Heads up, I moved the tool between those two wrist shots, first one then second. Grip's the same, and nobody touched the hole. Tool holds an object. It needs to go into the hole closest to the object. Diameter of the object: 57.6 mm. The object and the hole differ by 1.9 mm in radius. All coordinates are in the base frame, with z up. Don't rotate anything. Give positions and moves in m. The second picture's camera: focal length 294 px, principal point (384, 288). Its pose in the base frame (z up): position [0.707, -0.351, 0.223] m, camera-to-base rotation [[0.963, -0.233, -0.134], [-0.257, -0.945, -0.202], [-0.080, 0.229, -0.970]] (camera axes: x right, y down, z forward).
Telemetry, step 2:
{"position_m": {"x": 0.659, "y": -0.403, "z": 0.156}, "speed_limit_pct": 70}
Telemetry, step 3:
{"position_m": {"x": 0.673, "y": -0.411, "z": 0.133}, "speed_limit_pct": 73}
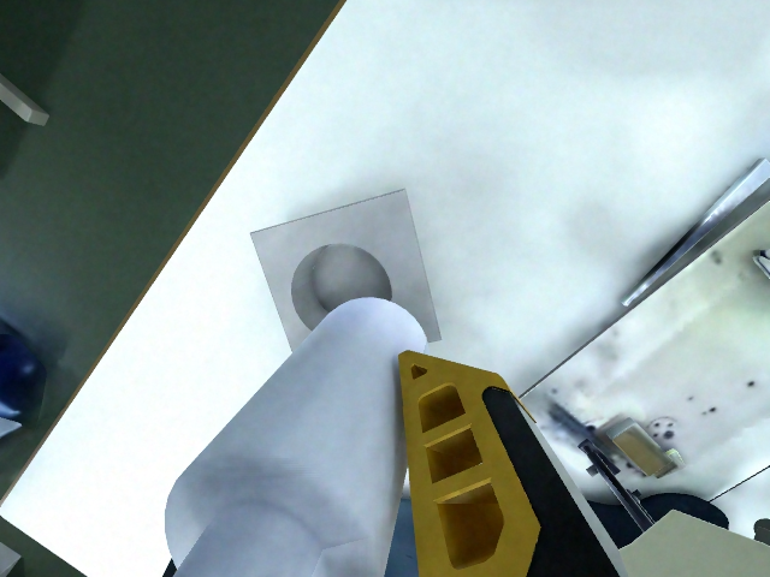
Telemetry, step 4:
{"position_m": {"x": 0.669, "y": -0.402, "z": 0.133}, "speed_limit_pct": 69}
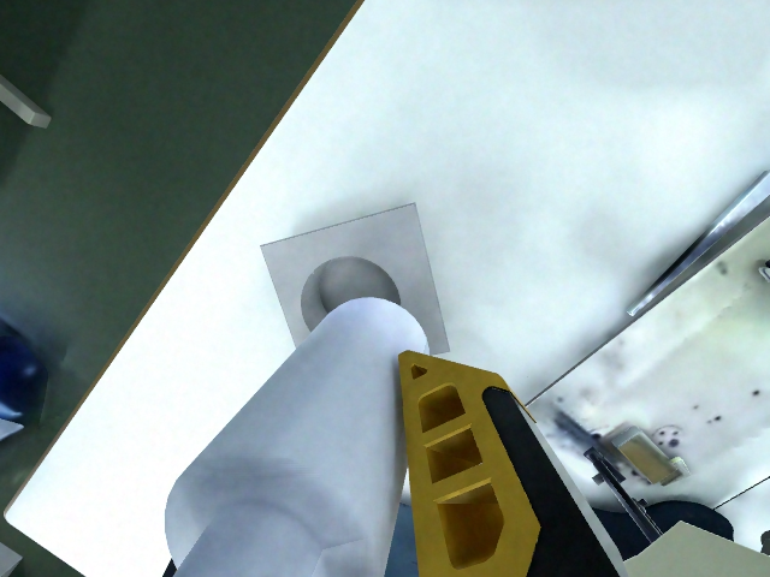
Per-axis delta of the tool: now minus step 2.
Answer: {"x": 0.010, "y": 0.001, "z": -0.023}
